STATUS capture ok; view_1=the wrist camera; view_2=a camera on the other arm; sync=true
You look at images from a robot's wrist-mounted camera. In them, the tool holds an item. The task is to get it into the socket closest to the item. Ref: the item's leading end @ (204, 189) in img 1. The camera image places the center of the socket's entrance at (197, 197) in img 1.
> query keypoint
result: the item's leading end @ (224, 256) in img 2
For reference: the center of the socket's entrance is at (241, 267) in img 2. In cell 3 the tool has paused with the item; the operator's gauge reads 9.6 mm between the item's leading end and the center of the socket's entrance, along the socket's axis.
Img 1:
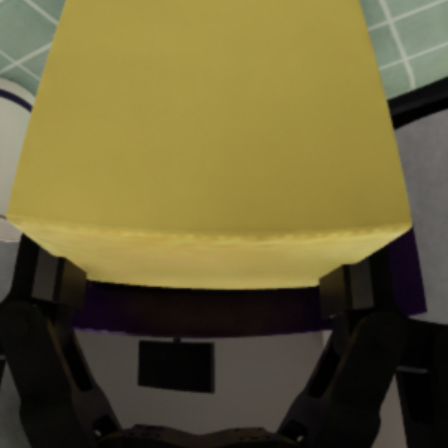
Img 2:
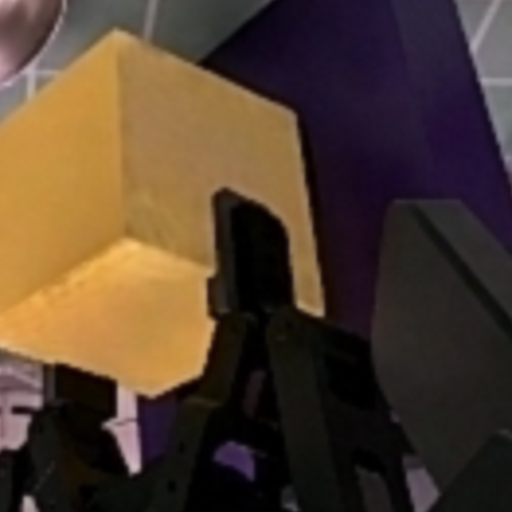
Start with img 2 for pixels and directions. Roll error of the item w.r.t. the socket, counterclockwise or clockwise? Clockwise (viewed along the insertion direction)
Clockwise
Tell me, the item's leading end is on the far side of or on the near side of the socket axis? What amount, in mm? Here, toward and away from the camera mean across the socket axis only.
Near side, 2.8 mm
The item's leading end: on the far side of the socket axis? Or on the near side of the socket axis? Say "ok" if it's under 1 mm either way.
Near side
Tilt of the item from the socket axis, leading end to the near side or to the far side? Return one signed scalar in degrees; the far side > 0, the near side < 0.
2.8
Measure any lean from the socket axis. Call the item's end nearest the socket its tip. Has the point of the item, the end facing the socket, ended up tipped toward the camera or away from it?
Away from it
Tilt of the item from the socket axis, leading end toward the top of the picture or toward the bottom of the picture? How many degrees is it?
Down, 2.7°
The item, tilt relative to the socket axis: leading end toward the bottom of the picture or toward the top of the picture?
Down
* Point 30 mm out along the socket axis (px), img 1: (191, 165)
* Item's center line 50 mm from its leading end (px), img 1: (209, 116)
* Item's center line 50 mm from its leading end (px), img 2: (97, 204)
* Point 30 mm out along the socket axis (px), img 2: (164, 241)
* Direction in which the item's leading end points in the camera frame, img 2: [0.81, 0.37, 0.45]
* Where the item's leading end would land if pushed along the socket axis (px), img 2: (248, 264)
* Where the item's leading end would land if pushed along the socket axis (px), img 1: (206, 198)
